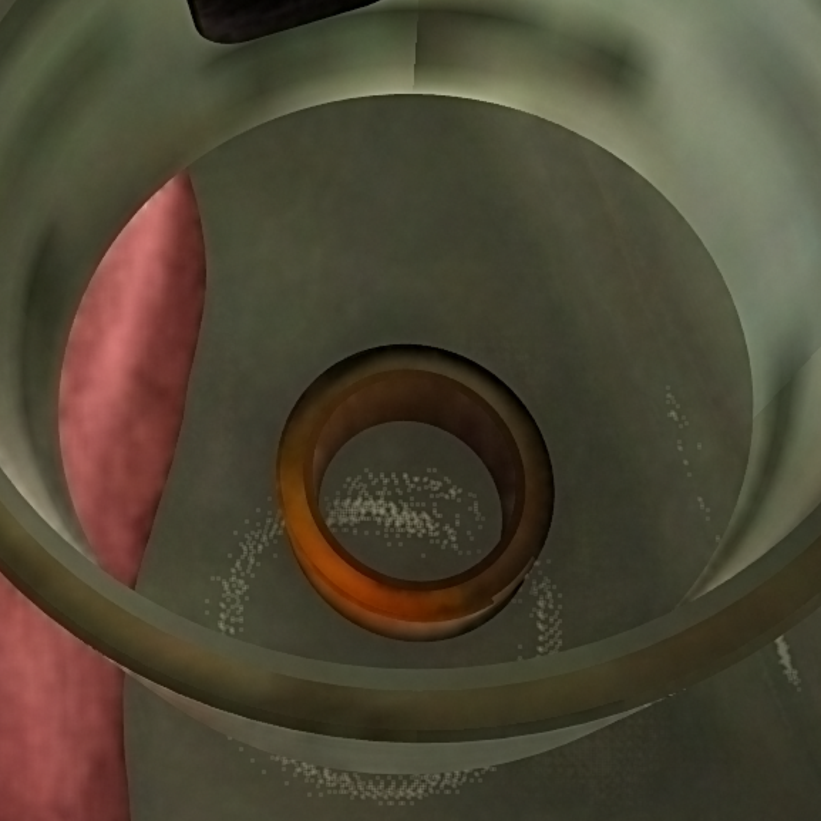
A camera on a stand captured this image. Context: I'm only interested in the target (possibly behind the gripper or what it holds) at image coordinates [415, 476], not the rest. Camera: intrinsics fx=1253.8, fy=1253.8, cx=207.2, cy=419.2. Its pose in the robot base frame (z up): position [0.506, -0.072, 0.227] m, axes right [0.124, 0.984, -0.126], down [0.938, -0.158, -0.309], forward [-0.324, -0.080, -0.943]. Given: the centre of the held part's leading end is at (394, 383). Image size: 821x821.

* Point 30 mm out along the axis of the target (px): (421, 419)
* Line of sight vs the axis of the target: 15.6°
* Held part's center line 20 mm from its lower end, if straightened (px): (397, 314)
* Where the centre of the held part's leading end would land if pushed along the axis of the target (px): (388, 520)
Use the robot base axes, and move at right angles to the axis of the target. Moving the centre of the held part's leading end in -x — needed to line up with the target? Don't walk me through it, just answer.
Yes
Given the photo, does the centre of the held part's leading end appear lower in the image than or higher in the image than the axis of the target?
Lower
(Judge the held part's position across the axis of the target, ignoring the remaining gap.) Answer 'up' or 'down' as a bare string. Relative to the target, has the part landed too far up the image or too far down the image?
down
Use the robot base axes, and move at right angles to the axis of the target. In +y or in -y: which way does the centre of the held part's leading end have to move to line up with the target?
+y
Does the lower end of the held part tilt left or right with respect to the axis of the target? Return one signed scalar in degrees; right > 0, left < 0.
-0.6
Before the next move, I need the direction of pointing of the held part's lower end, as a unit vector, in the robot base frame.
[0.00, -0.01, -1.00]
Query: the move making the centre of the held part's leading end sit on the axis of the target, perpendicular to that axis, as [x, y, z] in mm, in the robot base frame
[-6.5, 5.4, 0.0]
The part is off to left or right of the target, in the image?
Left
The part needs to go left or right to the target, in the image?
Right
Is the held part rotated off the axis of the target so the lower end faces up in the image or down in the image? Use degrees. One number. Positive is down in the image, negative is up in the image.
0.3
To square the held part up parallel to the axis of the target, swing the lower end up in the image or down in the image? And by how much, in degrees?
0.3° up
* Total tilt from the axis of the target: 0.7°
